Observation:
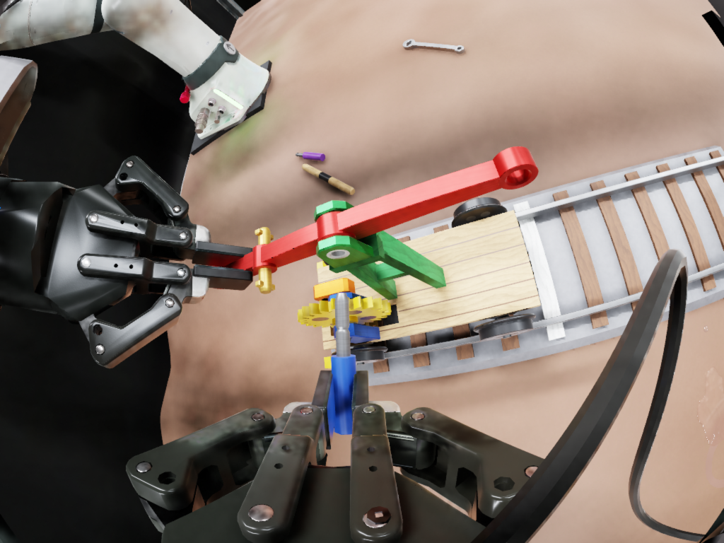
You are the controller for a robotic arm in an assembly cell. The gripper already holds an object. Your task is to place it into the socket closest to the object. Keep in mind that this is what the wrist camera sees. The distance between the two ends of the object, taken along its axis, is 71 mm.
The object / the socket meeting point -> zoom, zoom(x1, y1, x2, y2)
zoom(280, 210, 440, 370)
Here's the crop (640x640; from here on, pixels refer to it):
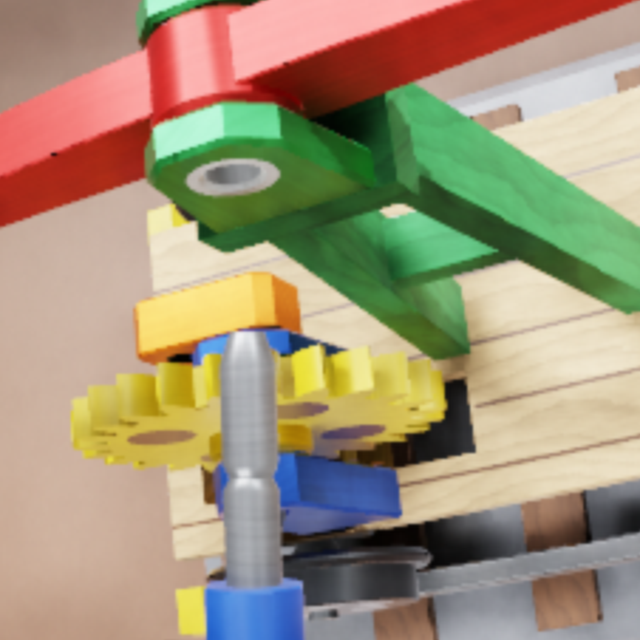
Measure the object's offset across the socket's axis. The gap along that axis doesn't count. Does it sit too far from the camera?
Yes.
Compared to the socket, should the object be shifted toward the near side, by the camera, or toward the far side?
Toward the near side, 2 mm.
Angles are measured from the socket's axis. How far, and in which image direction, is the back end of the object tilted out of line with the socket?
4° to the left
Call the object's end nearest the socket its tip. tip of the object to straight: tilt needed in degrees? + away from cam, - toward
+13°
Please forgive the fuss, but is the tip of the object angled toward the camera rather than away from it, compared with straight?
Yes
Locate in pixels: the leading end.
(246, 332)
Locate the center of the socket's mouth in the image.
(232, 177)
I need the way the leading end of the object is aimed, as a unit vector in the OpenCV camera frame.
[-0.03, -0.99, 0.11]
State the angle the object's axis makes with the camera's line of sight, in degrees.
87 degrees
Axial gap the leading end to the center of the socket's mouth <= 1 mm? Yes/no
No
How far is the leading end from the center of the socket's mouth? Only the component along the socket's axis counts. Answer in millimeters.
20 mm
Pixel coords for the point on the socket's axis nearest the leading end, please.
(247, 328)
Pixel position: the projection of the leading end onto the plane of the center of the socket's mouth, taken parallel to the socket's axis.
(232, 182)
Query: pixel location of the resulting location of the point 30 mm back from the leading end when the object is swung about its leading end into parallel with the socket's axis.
(272, 573)
